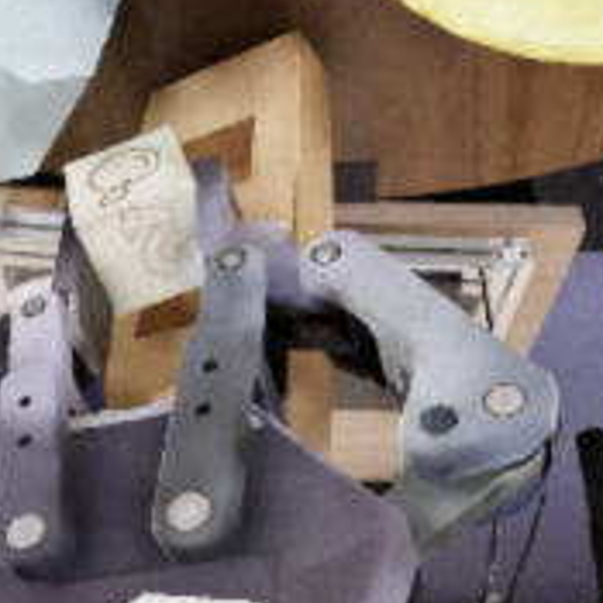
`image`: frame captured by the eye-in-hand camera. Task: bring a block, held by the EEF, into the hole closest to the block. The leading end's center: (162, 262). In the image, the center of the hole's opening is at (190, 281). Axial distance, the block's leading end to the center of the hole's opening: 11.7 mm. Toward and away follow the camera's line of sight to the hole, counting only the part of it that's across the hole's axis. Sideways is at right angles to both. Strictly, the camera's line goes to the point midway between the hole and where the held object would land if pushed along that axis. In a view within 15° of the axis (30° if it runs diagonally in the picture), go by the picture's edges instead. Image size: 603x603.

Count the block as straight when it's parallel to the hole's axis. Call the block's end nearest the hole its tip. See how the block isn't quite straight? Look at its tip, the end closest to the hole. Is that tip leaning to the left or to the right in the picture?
Left
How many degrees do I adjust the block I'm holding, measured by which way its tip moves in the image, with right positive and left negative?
15°
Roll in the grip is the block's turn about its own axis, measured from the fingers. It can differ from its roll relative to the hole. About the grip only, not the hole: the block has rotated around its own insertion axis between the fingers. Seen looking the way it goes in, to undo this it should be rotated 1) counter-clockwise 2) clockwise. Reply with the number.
2
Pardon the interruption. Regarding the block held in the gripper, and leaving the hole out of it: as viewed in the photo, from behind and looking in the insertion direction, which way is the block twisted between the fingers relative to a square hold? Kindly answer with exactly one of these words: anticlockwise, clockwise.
anticlockwise
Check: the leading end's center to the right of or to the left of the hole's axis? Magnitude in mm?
2.2 mm left
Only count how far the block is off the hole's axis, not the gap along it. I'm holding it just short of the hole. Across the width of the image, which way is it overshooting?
To the left.
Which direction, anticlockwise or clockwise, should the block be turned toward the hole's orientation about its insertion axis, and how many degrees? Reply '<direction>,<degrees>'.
clockwise,23
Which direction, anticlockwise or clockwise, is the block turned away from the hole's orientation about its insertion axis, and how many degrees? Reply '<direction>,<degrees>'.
anticlockwise,23
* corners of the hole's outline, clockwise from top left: (152, 253), (245, 223), (236, 313), (133, 339)
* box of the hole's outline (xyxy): [133, 223, 245, 339]
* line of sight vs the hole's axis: 52 degrees
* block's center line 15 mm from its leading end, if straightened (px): (130, 226)
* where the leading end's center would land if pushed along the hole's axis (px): (186, 288)
